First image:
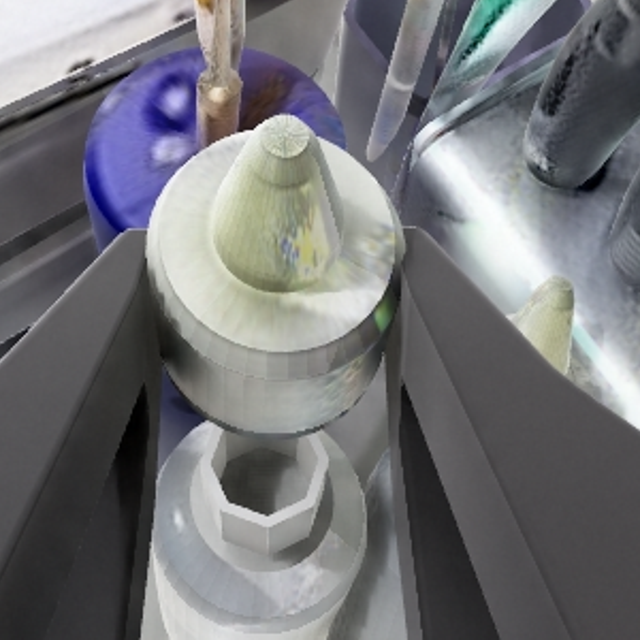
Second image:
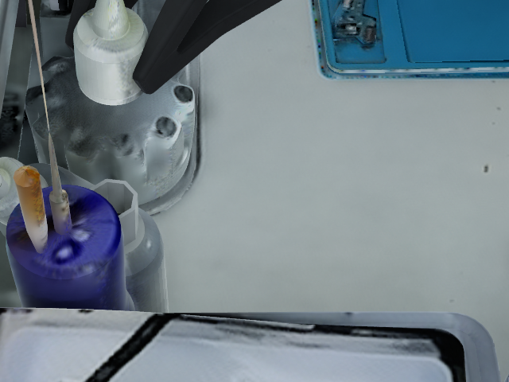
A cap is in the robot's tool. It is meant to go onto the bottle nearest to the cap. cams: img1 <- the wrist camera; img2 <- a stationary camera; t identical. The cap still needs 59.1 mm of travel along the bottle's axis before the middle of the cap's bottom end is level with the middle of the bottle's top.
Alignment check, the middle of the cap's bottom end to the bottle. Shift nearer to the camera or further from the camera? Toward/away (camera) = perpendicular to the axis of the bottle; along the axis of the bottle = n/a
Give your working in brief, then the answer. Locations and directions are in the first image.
The first image: bottom at (268, 328), bottle at (264, 461)
The second image: bottom at (113, 78), bottle at (112, 198)
Let g be the gap along the axis, d the offset away from the first image's camera, and s the offset to the right in the first image
s ≈ 0.0 mm
In the first image it looks 12.7 mm out along the axis: 0.28 g + 0.96 d = 12.7
In the second image it looks 37.5 mm out along the axis: 0.6 g - 0.62 d + 0.51 s = 37.5
Solving: g = 58.5 mm, d = -3.8 mm
=> Further
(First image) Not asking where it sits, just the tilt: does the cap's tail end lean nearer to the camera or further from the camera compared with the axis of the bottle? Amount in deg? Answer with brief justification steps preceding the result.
Bottom at (268, 328)
30 mm back along its center line: (272, 188)
If it were straight, that would be at (272, 182)
The difference has a component of 5.3 px nearer to the camera
At about 11.29 px/mm, that's 5.3 / 11.29 = 0.5 mm
Its tail end leans asin(0.5 / 30) = 1° that way, so its bottom points further from the camera
=> Nearer, 1°
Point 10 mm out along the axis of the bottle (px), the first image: (264, 440)
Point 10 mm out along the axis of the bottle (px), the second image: (111, 181)
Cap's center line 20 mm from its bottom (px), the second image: (112, 31)
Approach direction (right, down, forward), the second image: [-0.07, 0.60, 0.80]
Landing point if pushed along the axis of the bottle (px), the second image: (118, 191)
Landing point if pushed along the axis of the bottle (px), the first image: (263, 488)
